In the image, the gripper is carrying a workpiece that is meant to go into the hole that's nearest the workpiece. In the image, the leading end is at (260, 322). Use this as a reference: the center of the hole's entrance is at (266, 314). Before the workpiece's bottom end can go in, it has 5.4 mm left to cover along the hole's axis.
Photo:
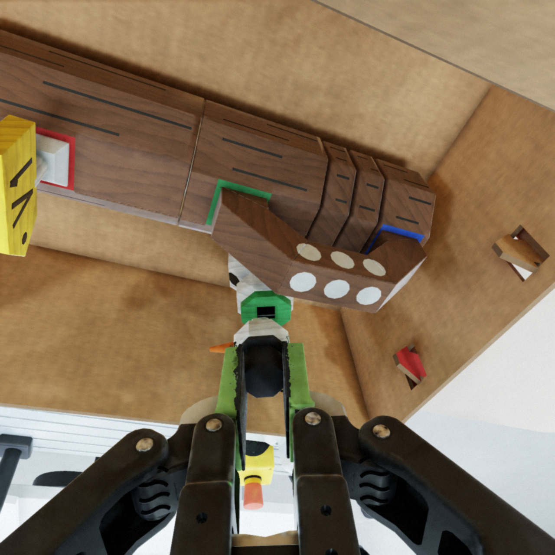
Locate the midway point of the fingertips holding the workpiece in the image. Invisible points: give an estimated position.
(263, 366)
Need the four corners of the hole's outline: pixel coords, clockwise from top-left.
(255, 307), (276, 306), (276, 320), (256, 321)
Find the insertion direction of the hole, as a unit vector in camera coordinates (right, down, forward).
[-0.07, -0.66, 0.74]
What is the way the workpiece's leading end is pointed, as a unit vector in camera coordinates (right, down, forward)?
[-0.07, -0.44, 0.90]
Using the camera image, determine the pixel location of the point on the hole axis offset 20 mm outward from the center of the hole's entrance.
(268, 346)
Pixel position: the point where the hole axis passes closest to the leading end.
(266, 322)
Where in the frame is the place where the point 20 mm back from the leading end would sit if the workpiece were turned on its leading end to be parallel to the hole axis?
(262, 355)
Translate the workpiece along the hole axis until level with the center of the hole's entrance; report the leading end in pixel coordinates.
(259, 314)
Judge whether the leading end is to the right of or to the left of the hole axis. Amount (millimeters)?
3.1 mm left
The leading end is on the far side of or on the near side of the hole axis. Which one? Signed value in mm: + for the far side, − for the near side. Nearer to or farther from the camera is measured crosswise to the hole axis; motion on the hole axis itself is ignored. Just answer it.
-0.7
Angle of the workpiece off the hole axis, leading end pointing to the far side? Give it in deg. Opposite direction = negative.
16
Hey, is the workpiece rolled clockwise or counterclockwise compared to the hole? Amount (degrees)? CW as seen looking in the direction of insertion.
1° counterclockwise
